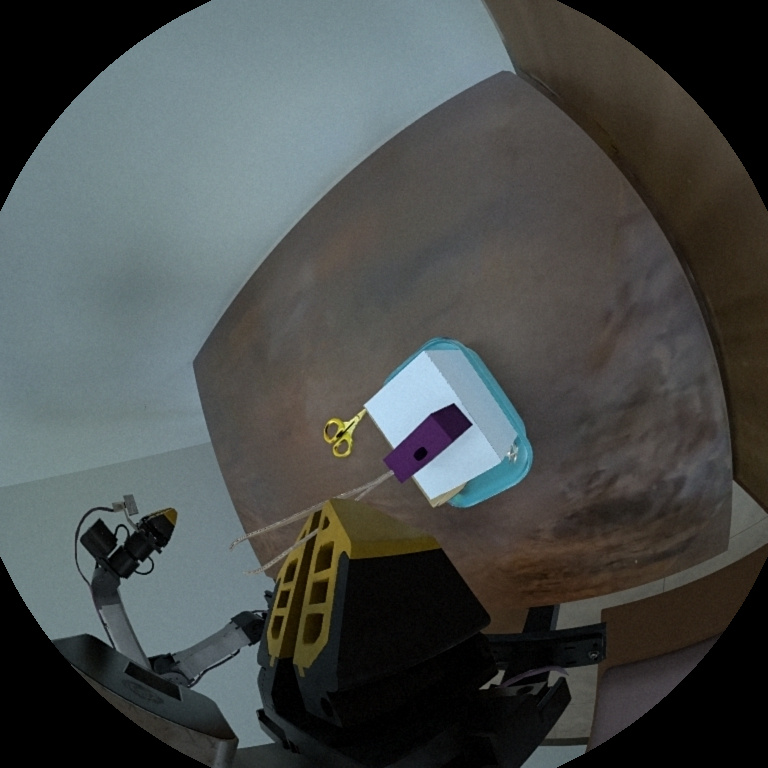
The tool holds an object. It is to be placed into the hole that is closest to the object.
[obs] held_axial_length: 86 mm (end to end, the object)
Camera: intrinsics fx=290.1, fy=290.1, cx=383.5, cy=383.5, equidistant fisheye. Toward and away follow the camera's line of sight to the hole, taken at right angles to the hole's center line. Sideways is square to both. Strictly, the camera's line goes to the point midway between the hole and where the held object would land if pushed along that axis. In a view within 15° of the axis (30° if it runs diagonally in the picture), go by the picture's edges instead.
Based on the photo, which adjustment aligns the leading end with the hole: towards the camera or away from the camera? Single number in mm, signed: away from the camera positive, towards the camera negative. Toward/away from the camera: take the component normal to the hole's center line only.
-3.8
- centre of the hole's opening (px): (420, 454)
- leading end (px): (391, 472)
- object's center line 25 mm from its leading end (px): (359, 492)
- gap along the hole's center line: 25.5 mm
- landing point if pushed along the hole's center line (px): (415, 456)
